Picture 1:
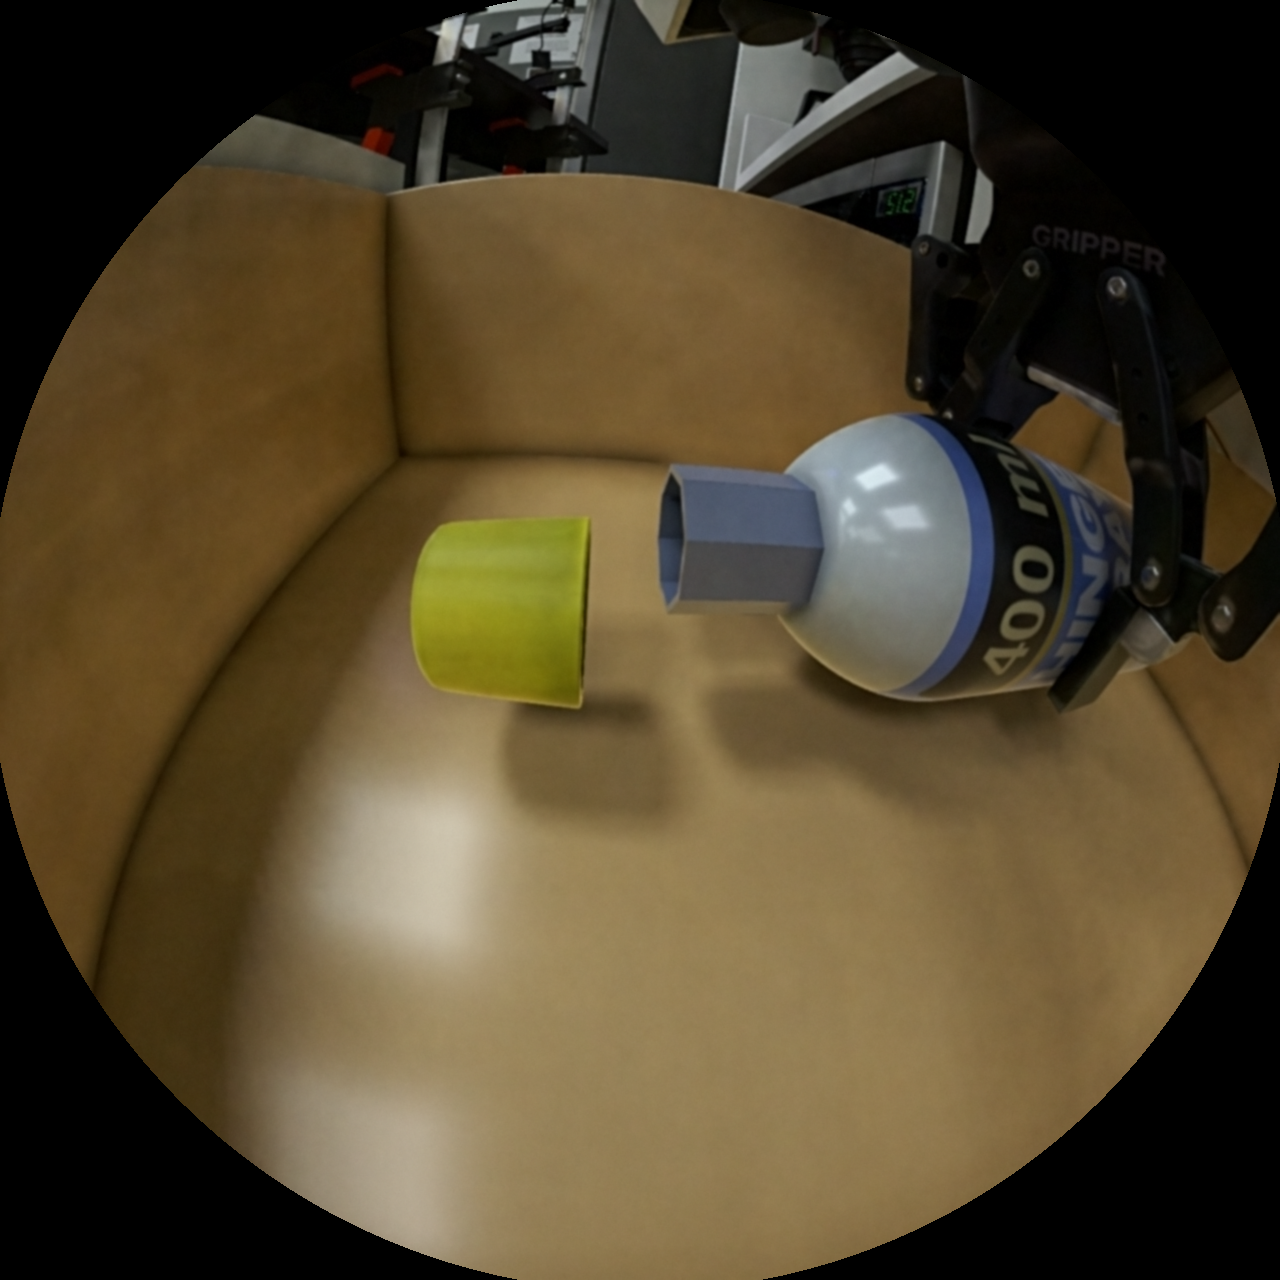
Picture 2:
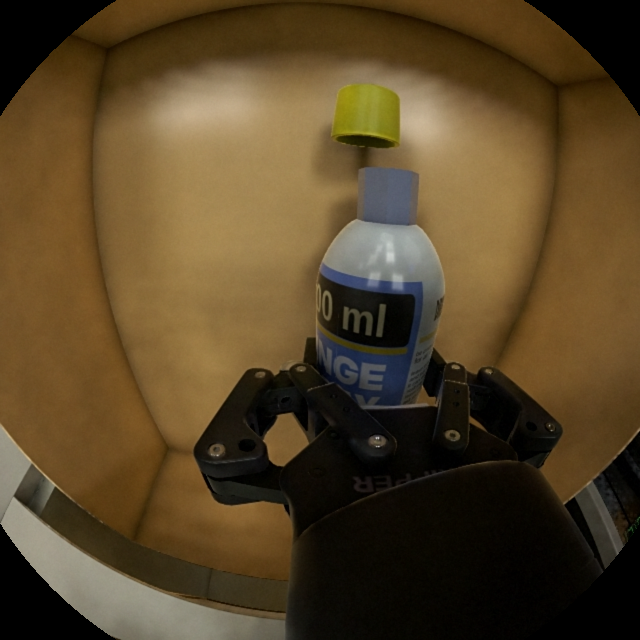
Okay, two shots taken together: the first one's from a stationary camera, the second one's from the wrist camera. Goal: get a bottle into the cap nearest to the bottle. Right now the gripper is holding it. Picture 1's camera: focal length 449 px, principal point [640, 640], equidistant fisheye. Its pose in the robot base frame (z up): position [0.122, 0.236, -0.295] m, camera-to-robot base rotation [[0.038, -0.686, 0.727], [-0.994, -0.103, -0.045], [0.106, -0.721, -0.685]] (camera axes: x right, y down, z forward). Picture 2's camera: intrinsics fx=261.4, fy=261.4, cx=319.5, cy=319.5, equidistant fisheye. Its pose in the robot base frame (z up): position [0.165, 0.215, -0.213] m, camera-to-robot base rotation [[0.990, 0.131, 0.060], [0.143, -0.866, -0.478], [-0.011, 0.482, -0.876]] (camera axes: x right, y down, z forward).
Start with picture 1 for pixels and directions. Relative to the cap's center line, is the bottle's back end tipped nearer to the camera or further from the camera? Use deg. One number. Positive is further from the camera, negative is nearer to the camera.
1.8
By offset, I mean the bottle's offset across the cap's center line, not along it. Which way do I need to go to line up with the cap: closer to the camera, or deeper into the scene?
Closer to the camera.
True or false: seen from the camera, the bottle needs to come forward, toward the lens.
True
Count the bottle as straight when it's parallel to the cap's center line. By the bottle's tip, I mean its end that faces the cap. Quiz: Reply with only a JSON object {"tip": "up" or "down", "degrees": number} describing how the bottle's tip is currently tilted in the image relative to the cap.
{"tip": "down", "degrees": 3.2}
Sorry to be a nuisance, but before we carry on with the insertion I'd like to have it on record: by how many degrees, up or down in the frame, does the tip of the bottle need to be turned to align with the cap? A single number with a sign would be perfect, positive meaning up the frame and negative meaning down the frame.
+3.2°
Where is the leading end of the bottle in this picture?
[669, 539]
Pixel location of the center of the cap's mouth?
[585, 612]
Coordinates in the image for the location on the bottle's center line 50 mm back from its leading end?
[888, 553]
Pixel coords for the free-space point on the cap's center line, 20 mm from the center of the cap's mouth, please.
[696, 618]
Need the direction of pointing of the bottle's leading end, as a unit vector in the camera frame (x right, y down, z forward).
[-0.99, 0.01, -0.12]
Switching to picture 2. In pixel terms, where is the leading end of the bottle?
[388, 171]
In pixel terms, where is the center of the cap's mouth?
[365, 141]
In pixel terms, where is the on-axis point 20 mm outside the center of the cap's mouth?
[361, 179]
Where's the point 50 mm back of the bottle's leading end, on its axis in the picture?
[382, 272]
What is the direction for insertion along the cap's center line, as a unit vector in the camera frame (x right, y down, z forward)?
[0.07, -0.87, -0.48]
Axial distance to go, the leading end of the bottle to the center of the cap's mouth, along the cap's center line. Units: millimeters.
14.5 mm
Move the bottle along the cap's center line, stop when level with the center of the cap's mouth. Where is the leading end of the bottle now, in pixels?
[391, 141]
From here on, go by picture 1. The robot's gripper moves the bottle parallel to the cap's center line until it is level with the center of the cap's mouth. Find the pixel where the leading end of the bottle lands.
[590, 533]
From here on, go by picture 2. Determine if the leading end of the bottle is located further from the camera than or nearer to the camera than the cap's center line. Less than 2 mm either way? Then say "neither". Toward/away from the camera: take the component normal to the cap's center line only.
Nearer
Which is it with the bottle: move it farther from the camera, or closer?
Move it farther from the camera, 7.8 mm.
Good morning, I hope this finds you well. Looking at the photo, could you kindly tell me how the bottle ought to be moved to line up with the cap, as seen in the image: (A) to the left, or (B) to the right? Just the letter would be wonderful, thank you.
A
